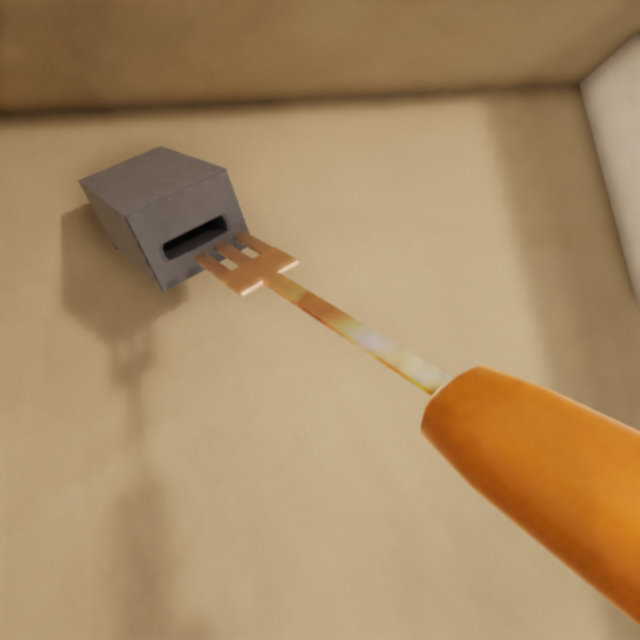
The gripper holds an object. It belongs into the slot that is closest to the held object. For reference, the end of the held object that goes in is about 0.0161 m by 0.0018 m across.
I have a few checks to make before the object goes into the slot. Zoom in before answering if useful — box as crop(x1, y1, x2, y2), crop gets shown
crop(120, 130, 350, 360)
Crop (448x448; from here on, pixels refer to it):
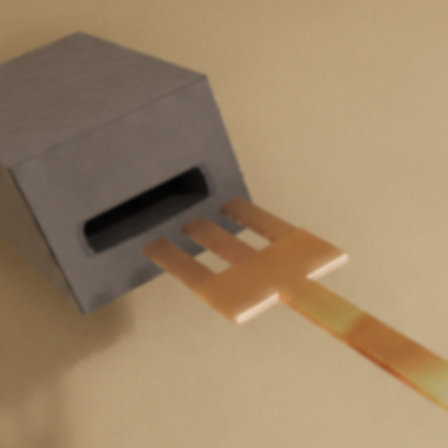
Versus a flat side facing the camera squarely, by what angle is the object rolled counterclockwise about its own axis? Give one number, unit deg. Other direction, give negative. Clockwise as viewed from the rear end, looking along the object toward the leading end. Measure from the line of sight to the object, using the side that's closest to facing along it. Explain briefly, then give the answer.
Across its leading end, its midline runs from [141, 250] to [239, 198]
Square to the camera, that would run from [162, 273] to [220, 174]
So it's rolled about 34° clockwise
Final answer: -34
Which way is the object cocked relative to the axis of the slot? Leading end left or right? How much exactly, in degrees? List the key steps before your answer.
Leading end at [191, 224]
30 mm back along its center line: [308, 293]
If it were straight, that would be at [304, 294]
The difference has a component of 3.8 px right
At about 8.05 px/mm, that's 3.8 / 8.05 = 0.5 mm
Its rear end leans asin(0.5 / 30) = 1° that way, so its leading end points left
Final answer: 1° left
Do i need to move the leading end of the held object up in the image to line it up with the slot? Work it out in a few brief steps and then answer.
Leading end at [191, 224], slot at [147, 210]
Gap along the axis ≈ 13.1 mm
Pushed straight in, it lands at [153, 200]
Its miss has a component of 8.9 px up in the image
Scale that way ≈ 6.81 px/mm
Offset = 8.9 / 6.81 = 1.3 mm
Final answer: No
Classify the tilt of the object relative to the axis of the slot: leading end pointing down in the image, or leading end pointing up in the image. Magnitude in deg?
0°
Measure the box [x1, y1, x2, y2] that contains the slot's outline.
[83, 167, 208, 253]
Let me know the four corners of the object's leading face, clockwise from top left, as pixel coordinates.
[139, 246], [237, 194], [240, 202], [143, 254]
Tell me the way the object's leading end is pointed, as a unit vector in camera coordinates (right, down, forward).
[-0.58, -0.36, 0.73]
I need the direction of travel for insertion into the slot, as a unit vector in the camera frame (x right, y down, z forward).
[-0.57, -0.37, 0.74]
